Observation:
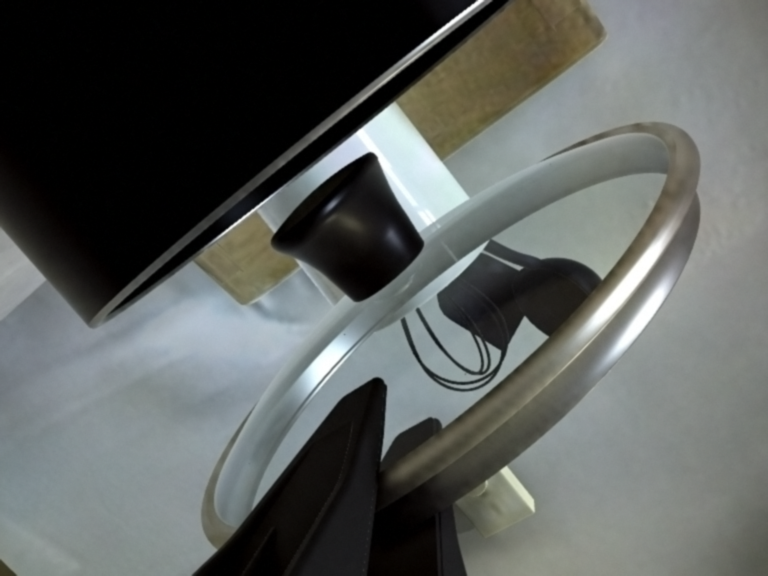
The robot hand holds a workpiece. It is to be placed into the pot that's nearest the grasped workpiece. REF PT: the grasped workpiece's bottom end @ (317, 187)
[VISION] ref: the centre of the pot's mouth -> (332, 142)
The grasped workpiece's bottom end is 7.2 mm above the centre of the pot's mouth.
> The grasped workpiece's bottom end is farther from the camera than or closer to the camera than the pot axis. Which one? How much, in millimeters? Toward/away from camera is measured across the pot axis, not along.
Can't tell exactly from this view: probably between 12.0 mm closer and 16.0 mm farther. A closer look or another angle would help.
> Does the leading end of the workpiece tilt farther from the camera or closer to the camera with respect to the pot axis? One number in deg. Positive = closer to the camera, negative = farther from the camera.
1
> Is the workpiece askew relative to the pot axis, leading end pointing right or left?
Left
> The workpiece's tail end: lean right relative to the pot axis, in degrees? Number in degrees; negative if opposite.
2
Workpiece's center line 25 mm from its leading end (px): (373, 253)
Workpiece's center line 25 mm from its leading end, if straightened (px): (371, 255)
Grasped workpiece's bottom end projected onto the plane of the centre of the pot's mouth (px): (301, 167)
